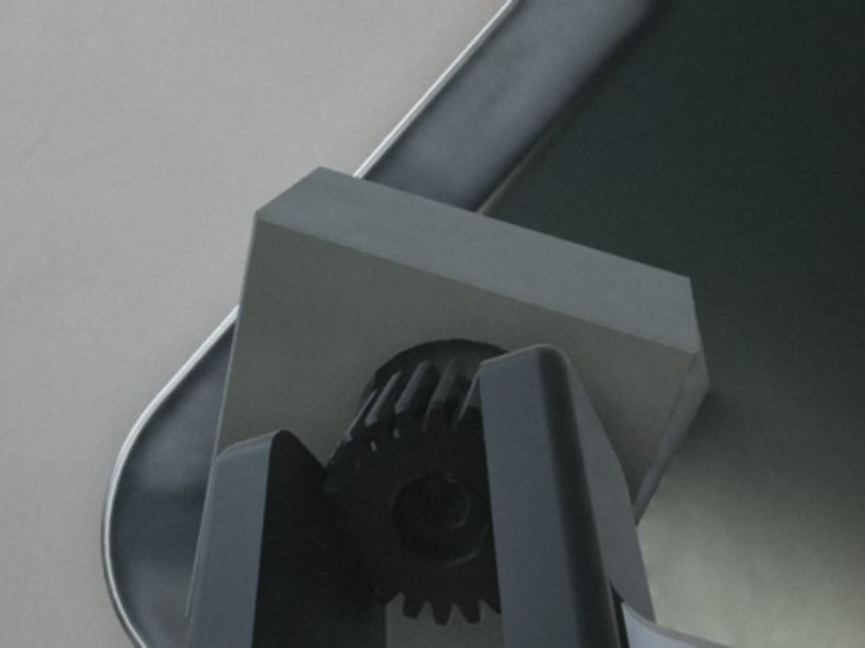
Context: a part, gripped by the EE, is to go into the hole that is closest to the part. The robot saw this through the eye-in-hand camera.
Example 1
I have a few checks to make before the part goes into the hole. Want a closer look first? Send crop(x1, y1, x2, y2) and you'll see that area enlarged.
crop(140, 168, 620, 648)
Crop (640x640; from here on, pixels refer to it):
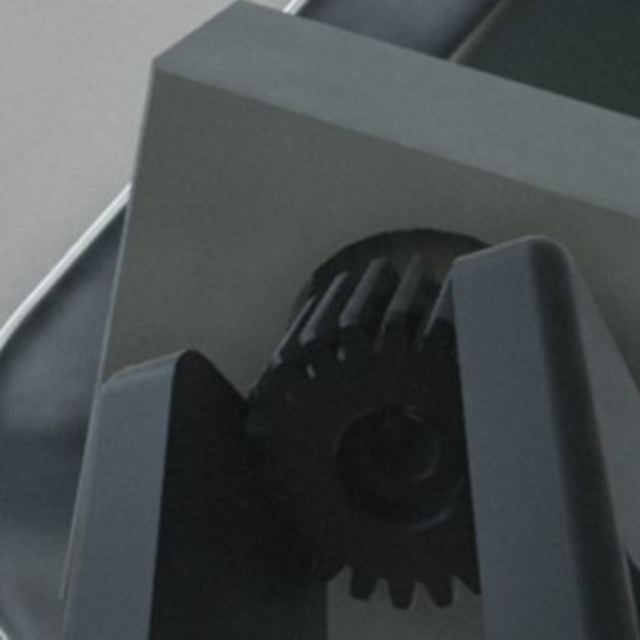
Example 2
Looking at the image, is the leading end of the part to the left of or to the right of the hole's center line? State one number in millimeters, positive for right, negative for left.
0.3
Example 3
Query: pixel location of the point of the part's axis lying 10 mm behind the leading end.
(402, 456)
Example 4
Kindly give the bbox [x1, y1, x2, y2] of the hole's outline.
[286, 228, 581, 494]
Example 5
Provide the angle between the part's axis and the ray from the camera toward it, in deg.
26.9°
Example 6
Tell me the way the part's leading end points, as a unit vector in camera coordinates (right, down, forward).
[0.18, -0.29, 0.94]
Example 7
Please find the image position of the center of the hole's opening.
(430, 367)
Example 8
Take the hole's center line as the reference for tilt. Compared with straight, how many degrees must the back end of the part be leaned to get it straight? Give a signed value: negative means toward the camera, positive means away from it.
+5.1°
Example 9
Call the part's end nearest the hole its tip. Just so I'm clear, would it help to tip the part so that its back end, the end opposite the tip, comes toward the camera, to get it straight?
No
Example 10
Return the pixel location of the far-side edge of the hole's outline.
(389, 484)
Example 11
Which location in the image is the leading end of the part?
(425, 391)
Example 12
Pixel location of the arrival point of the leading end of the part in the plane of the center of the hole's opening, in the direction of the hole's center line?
(439, 351)
